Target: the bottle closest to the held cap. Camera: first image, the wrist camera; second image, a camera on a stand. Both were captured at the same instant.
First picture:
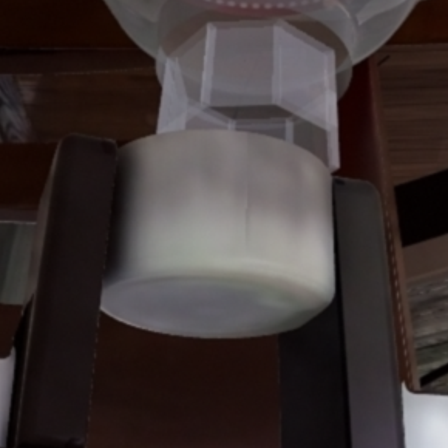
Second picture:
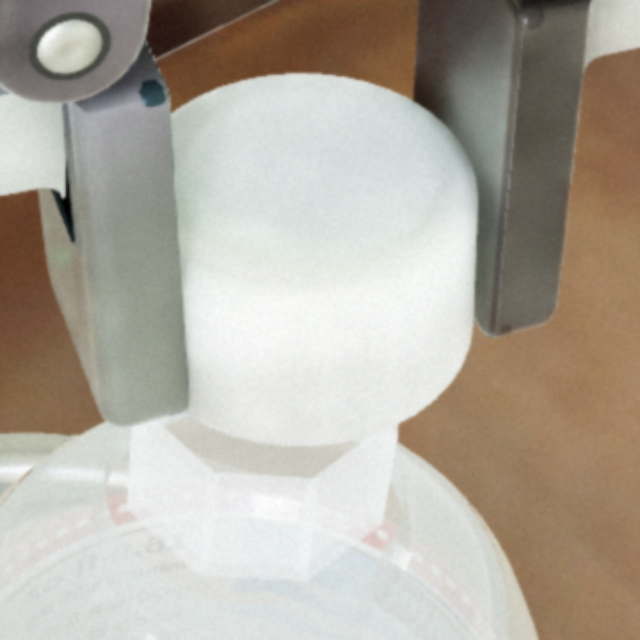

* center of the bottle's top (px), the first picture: [250, 151]
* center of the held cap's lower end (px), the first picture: [215, 185]
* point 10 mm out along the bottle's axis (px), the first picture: [247, 218]
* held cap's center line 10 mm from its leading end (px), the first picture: [212, 257]
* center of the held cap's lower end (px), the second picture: [302, 319]
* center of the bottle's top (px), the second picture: [267, 384]
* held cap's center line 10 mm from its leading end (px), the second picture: [302, 236]
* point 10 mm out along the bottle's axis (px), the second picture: [276, 307]
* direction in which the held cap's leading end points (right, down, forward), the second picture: [-0.05, 0.76, 0.65]
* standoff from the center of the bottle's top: 4.6 mm
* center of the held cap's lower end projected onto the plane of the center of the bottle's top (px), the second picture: [297, 354]
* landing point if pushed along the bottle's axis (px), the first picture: [217, 156]
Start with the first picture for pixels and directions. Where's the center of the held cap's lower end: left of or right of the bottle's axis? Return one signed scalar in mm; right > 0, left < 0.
-4.2
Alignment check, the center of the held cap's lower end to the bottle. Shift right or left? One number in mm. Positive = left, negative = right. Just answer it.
-4.2
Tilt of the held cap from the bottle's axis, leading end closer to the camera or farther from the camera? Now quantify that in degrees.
5° closer
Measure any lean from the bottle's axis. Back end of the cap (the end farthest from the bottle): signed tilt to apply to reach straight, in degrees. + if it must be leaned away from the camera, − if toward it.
-5°
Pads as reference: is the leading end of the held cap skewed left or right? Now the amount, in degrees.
0°
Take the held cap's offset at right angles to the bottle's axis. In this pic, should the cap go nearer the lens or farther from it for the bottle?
Nearer
